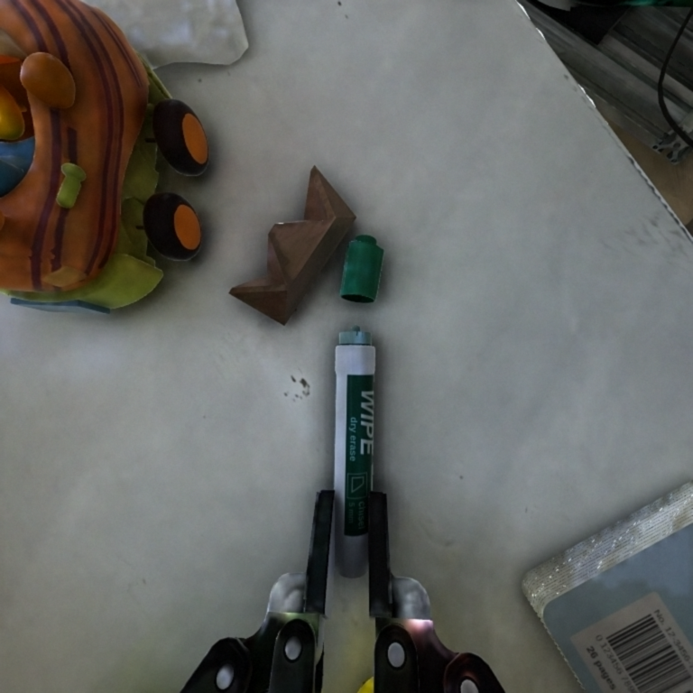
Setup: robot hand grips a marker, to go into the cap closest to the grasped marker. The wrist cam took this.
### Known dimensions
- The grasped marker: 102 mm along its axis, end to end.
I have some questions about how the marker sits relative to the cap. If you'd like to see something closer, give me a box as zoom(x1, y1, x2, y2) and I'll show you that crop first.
zoom(280, 260, 470, 450)
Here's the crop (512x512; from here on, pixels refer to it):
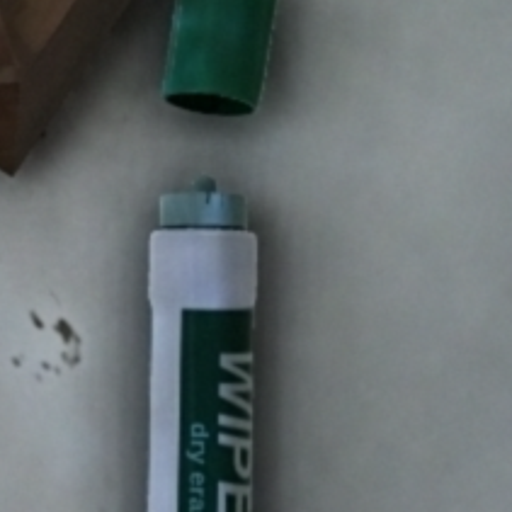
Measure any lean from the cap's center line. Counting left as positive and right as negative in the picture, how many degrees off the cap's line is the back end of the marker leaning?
-7°
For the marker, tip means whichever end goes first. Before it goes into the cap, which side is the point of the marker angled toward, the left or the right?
It's angled toward the left.
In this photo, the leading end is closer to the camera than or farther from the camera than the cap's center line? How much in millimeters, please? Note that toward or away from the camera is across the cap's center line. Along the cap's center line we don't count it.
Closer, 2 mm
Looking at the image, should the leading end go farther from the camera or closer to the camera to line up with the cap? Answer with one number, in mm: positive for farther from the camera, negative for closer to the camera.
+2
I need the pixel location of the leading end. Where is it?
(204, 174)
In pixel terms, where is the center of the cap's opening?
(209, 104)
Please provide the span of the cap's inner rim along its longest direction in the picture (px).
89 px
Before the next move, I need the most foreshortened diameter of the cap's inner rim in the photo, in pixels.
20 px
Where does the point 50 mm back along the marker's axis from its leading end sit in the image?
(199, 485)
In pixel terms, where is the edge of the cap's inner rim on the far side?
(208, 114)
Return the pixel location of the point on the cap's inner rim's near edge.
(211, 94)
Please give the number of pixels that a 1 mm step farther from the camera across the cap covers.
1.3
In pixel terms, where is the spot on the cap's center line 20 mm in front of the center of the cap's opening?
(193, 223)
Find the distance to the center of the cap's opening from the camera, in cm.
12.5 cm
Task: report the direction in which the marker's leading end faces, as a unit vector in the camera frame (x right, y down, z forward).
[0.02, -1.00, 0.05]
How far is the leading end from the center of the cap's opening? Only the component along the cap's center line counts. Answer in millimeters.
12 mm
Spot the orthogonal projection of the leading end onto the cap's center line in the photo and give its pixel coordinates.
(200, 175)
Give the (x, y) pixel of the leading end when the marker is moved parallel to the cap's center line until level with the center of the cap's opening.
(214, 102)
